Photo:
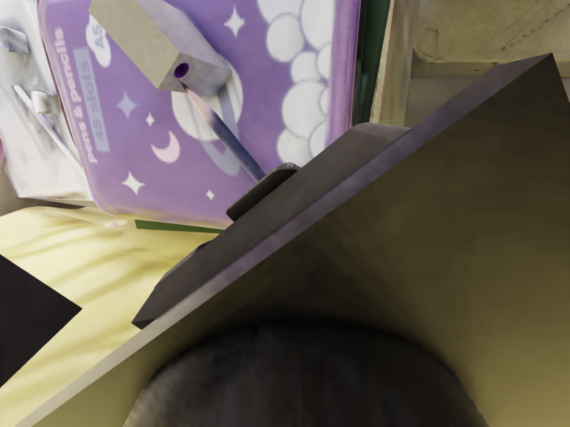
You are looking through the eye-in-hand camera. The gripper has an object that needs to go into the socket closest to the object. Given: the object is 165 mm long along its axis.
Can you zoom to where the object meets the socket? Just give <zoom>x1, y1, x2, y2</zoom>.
<zoom>130, 40, 230, 140</zoom>
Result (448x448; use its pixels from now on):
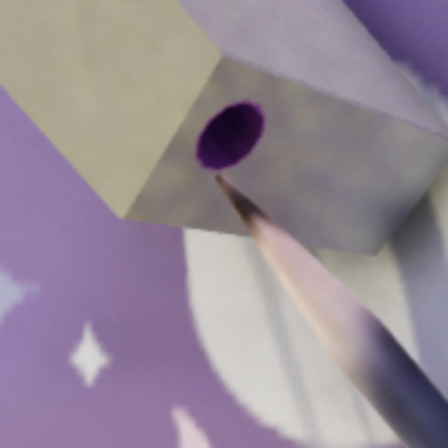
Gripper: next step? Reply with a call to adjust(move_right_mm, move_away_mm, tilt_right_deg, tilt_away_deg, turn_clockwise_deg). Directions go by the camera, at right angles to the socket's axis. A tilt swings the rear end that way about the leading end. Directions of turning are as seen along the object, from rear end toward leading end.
adjust(3.9, -0.3, 1, -3, 0)
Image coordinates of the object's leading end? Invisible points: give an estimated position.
(218, 176)
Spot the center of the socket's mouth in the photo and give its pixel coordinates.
(230, 136)
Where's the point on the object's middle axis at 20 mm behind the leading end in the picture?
(345, 326)
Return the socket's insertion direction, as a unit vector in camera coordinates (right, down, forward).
[-0.65, -0.75, -0.11]
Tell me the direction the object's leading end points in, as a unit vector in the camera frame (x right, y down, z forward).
[-0.64, -0.75, -0.16]
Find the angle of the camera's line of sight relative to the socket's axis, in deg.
60
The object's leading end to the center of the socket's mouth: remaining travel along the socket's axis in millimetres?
2 mm
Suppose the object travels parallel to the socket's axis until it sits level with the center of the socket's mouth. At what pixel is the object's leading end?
(206, 162)
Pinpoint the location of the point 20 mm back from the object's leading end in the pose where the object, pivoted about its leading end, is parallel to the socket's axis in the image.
(345, 321)
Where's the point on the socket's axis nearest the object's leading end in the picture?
(243, 151)
